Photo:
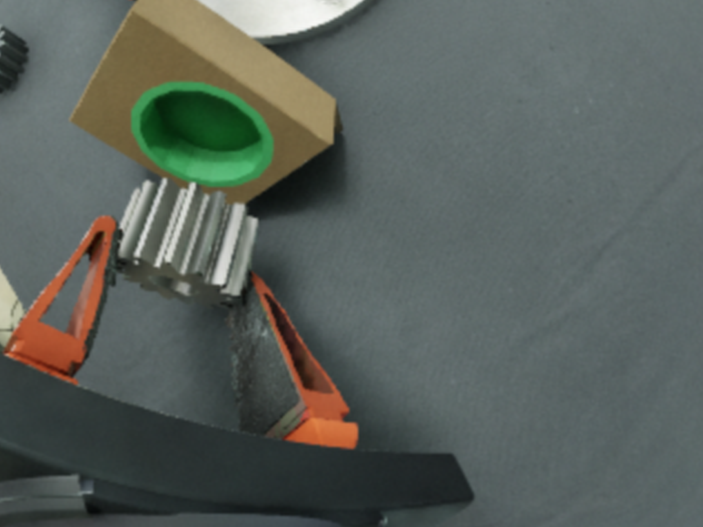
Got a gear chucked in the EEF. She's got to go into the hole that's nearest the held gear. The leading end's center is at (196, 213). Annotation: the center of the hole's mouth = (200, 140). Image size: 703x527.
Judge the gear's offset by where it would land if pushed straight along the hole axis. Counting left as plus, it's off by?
-6.8 mm
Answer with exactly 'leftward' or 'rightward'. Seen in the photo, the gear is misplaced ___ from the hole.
rightward
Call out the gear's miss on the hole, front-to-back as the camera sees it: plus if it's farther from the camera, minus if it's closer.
+8.5 mm
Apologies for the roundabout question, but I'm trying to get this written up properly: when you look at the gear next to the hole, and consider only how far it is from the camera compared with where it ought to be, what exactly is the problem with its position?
It's too far from the camera
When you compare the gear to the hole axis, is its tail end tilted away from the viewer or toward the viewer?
away
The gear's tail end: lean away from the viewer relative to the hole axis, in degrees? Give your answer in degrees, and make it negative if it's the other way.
8
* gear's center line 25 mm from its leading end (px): (173, 284)
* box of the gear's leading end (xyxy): [135, 177, 259, 242]
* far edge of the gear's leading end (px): (187, 235)
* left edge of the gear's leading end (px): (134, 192)
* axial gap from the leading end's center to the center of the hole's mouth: 23.2 mm
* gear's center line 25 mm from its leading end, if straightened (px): (174, 281)
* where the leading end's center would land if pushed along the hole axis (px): (213, 161)
